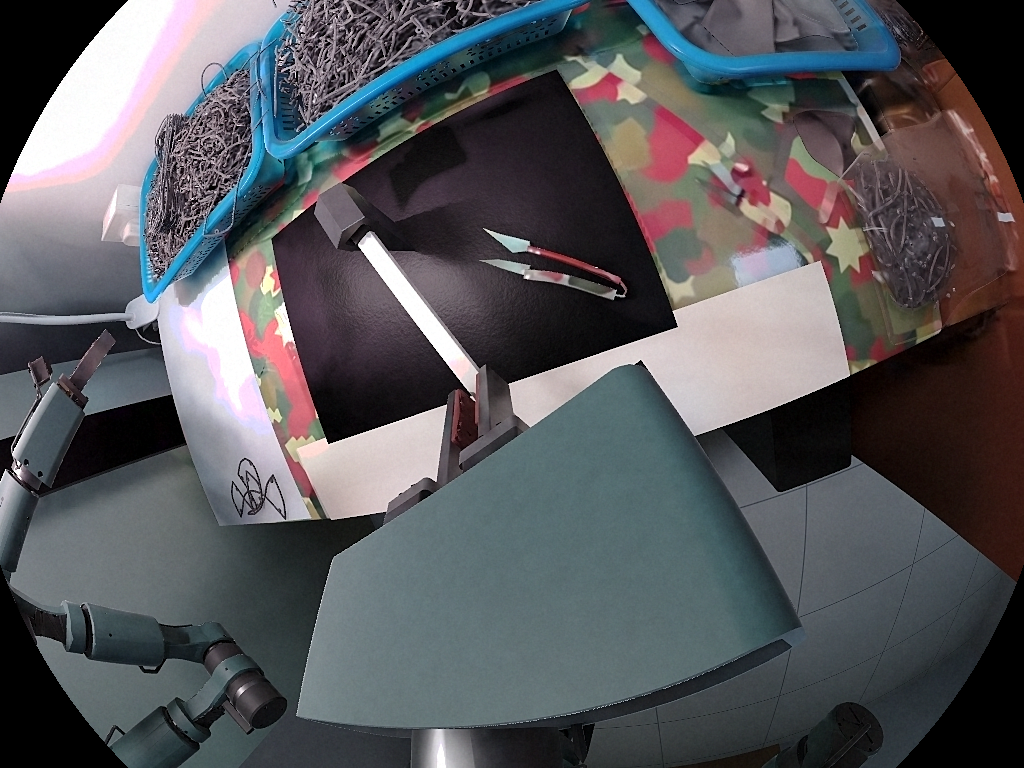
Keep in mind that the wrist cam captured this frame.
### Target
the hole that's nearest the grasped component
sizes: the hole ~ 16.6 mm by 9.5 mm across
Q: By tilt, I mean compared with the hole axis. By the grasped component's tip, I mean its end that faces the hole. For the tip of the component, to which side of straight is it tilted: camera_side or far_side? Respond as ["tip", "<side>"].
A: ["tip", "camera_side"]
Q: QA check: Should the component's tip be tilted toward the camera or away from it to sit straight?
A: The tip should be tilted 3° away from the camera.
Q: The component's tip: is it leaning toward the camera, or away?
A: toward
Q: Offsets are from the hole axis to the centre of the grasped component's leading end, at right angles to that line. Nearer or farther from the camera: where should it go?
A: nearer
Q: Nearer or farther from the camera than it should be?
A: farther
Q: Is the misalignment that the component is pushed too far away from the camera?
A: Yes
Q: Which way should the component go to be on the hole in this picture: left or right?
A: left
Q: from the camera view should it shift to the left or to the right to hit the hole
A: to the left
